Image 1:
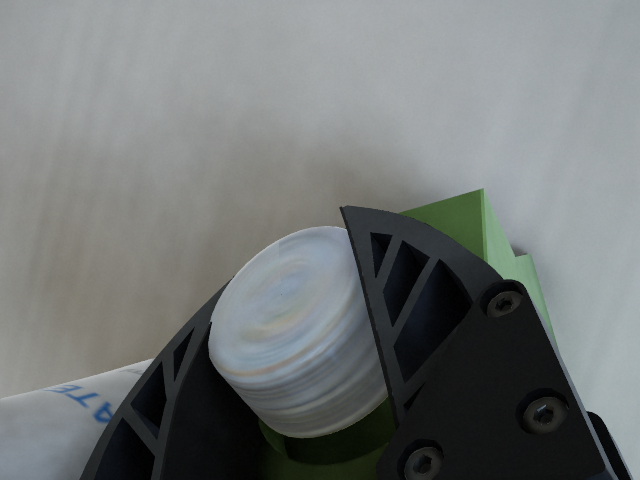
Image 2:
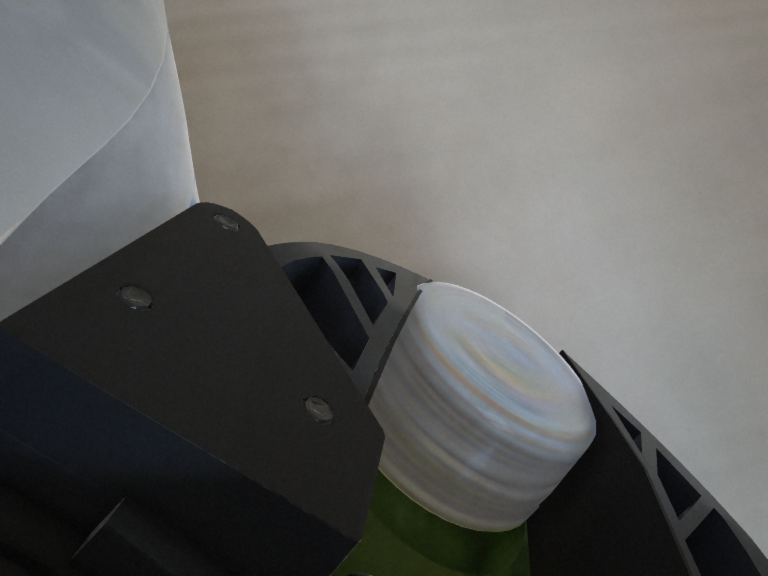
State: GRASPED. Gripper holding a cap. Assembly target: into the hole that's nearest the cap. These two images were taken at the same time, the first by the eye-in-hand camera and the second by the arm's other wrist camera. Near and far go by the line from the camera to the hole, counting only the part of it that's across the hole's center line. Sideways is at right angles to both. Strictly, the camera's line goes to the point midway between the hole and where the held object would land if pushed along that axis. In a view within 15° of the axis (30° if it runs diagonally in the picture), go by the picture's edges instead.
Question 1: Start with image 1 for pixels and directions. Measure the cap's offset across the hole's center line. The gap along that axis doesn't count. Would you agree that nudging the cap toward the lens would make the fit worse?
No
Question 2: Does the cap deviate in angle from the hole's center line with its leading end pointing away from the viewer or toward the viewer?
toward
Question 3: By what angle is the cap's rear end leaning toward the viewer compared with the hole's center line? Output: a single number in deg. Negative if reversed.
-2.8
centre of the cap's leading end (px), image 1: (334, 353)
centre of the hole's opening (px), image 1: (345, 369)
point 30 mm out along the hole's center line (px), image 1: (277, 280)
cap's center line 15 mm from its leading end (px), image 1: (296, 311)
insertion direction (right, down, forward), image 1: [0.46, 0.67, 0.58]
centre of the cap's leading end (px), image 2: (438, 434)
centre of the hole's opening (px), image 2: (429, 455)
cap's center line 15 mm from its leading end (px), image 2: (487, 376)
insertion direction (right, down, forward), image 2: [-0.58, 0.70, 0.41]
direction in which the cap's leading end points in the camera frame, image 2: [-0.52, 0.75, 0.40]
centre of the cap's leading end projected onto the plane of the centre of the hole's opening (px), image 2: (427, 445)
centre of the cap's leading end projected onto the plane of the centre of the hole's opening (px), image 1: (341, 362)
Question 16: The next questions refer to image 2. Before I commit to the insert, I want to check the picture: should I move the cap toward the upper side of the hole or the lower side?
Move it toward the lower side in the picture.
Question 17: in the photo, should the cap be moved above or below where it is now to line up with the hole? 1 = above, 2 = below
2
